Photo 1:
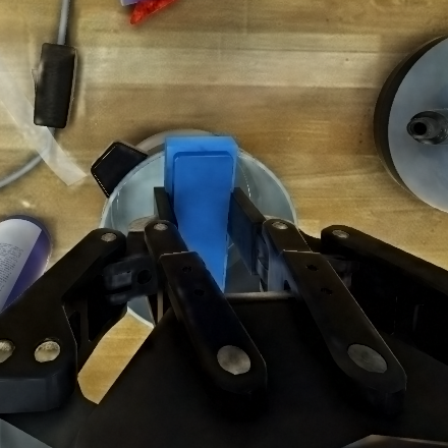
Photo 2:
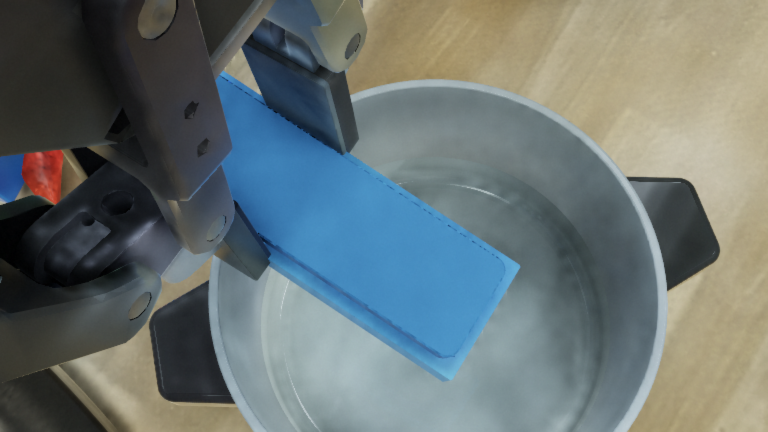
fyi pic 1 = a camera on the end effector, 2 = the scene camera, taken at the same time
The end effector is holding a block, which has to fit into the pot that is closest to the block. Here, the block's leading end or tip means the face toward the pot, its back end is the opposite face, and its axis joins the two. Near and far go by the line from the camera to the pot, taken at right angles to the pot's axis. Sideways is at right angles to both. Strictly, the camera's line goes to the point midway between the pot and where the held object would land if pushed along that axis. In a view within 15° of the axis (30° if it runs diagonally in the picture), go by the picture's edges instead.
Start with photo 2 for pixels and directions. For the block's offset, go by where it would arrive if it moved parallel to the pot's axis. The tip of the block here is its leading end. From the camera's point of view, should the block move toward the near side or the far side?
Toward the near side.
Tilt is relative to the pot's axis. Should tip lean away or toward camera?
toward
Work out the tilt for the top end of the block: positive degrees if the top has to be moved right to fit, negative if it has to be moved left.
-8°
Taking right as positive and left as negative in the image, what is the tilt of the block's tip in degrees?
-8°
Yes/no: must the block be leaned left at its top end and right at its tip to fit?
yes
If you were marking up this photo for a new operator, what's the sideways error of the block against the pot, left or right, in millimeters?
Left, 27 mm
